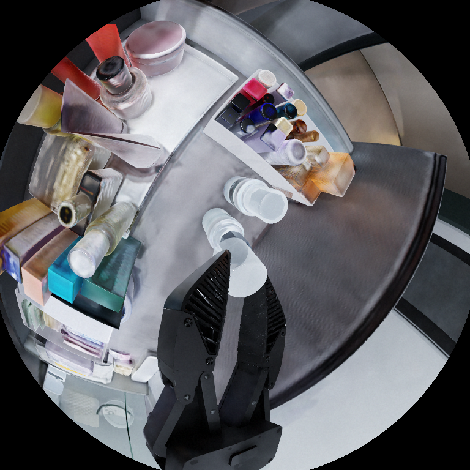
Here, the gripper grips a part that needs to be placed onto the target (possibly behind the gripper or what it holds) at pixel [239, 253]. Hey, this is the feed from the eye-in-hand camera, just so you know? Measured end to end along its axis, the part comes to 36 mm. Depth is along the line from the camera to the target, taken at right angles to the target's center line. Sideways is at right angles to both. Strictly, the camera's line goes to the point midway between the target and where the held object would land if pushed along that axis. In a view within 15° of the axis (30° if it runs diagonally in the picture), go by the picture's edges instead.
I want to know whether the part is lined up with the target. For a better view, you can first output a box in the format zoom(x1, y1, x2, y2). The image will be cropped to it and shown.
zoom(180, 220, 280, 320)
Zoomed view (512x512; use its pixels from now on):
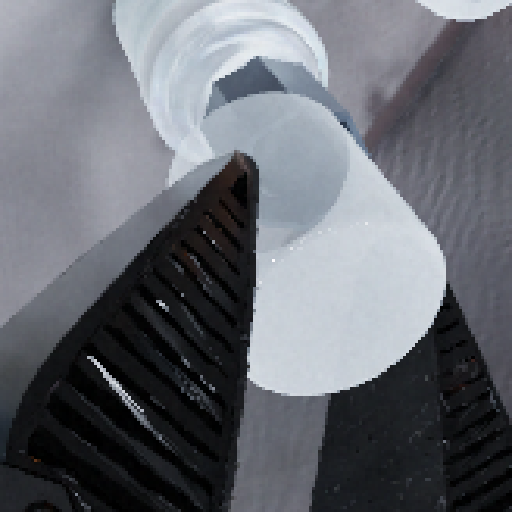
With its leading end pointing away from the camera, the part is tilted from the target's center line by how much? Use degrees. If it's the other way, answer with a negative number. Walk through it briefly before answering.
If it were straight, the part would be seen about 35° from end-on
It's seen about 37° from end-on
Its rear end leans 37 - 35 = 2° further from the camera, so its leading end points nearer to the camera
Answer: -2
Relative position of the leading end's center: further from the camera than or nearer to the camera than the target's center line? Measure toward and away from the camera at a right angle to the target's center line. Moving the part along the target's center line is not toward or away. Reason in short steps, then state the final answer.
Leading end at [260, 178], target at [303, 171]
Gap along the axis ≈ 9.5 mm
Pushed straight on, it lands at [243, 151]
Its miss has a component of 49.8 px nearer to the camera
Scale that way ≈ 4.63 px/mm
Offset = 49.8 / 4.63 = 10.8 mm
Answer: Nearer
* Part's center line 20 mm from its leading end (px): [303, 248]
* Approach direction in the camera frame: [-0.33, -0.38, 0.86]
